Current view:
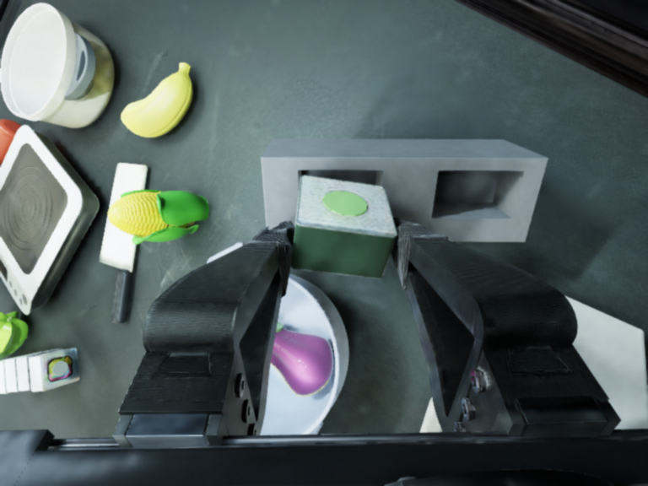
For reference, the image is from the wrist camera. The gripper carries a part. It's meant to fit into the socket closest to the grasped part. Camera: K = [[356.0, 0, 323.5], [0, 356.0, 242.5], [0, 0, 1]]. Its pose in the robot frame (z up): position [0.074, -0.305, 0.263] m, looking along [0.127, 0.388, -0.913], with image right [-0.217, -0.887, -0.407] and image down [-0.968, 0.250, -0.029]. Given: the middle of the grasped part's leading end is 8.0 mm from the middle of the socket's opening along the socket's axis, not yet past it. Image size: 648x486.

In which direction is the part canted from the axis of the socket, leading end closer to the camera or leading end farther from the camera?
Closer

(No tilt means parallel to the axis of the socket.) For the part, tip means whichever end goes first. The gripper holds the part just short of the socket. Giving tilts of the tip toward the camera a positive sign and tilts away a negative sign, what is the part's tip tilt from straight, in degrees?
+12°

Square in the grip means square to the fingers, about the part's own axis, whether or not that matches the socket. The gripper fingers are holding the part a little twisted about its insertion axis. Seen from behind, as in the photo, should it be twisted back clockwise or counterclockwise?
Counterclockwise

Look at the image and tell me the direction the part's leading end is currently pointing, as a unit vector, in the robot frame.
[0.70, 0.15, -0.70]

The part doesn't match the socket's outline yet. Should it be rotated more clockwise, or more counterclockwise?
It should be rotated more counterclockwise.

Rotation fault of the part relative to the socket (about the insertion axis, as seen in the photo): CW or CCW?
CW

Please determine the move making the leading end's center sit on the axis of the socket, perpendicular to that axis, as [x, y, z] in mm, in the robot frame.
[0.1, -0.8, -0.1]

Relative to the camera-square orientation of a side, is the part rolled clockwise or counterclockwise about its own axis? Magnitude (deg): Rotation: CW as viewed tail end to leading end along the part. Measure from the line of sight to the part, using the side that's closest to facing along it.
Clockwise, 13 deg

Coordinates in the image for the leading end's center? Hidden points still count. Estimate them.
(338, 201)

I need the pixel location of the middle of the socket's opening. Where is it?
(339, 194)

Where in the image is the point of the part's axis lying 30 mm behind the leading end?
(341, 240)

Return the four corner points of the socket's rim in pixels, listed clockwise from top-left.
(297, 169), (383, 170), (379, 218), (299, 217)

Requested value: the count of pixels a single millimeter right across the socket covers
2.1

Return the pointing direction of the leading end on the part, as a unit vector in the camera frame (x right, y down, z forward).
[0.00, -0.61, 0.79]

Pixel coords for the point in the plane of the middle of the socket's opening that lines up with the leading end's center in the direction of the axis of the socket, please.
(338, 195)

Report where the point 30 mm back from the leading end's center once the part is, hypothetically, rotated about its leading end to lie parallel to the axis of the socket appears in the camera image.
(341, 227)

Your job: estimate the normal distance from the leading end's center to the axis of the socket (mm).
1 mm
